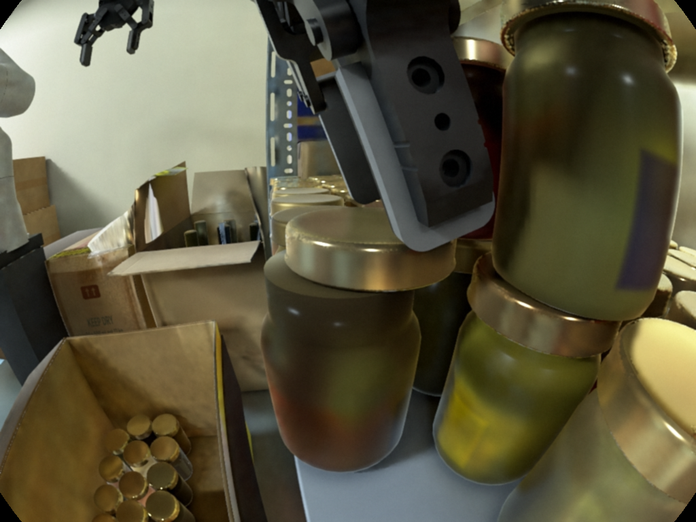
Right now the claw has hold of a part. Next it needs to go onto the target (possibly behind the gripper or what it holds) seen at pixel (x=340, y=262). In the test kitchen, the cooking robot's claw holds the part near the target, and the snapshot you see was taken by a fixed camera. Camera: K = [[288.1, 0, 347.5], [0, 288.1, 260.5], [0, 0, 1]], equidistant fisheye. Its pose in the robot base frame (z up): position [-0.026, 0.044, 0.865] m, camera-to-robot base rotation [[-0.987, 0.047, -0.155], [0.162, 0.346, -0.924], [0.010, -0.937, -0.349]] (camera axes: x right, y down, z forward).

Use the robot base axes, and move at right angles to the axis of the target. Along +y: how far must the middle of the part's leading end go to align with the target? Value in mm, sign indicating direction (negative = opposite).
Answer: 4
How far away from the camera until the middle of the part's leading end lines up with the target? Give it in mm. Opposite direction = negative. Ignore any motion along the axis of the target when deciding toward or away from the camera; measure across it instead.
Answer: -6
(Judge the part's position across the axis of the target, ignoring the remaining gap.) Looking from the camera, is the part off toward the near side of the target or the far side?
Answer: Far side
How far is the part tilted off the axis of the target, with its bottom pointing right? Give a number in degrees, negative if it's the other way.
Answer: 0
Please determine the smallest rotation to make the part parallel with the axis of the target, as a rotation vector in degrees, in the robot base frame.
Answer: [0, 0, 0]
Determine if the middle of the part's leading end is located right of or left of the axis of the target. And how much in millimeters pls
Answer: Right, 9 mm
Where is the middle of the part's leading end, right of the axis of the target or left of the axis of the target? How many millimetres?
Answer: Right, 9 mm
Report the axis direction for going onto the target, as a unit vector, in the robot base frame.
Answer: [0.00, 0.00, -1.00]
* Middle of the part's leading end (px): (370, 254)
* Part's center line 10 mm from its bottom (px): (371, 222)
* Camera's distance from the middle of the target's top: 8.2 cm
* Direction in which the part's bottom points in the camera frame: [-0.01, 0.94, 0.35]
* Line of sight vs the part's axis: 71 deg
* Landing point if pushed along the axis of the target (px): (370, 256)
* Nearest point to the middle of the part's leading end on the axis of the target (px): (340, 261)
